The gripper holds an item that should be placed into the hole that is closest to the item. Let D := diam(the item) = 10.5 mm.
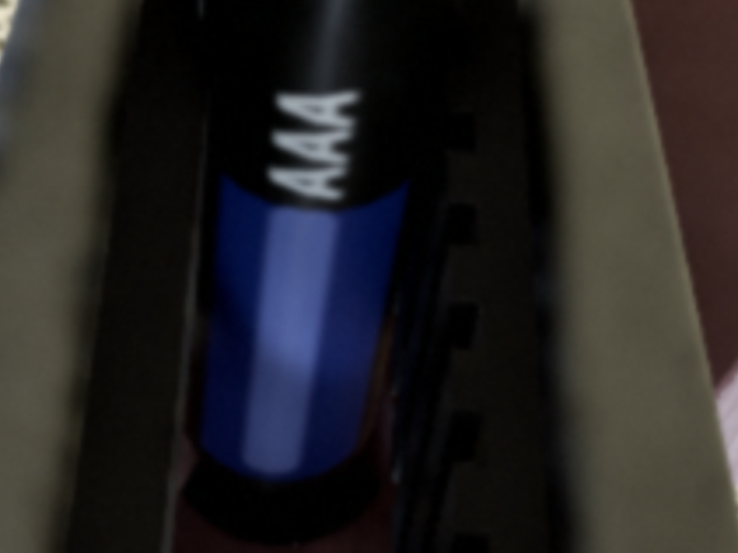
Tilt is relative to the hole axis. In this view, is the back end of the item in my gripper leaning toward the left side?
No
